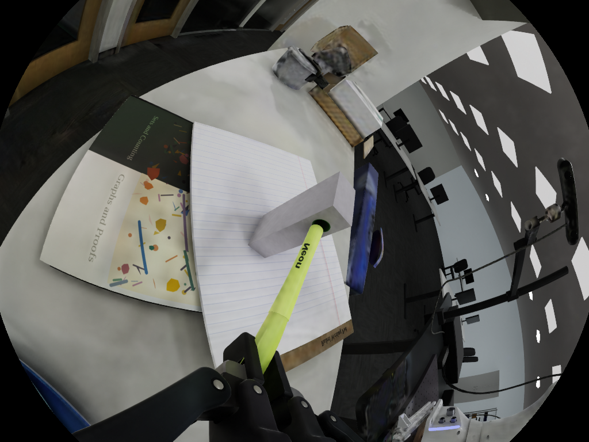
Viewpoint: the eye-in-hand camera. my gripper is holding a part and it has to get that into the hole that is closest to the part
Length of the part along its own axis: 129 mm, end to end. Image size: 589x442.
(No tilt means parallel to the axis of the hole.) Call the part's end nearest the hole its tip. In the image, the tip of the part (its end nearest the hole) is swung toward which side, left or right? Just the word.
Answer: right
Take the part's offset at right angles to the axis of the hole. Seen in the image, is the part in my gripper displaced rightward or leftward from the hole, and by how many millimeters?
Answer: Leftward, 2.5 mm
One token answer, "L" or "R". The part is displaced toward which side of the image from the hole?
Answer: L
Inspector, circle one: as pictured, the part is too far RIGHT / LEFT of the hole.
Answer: Left
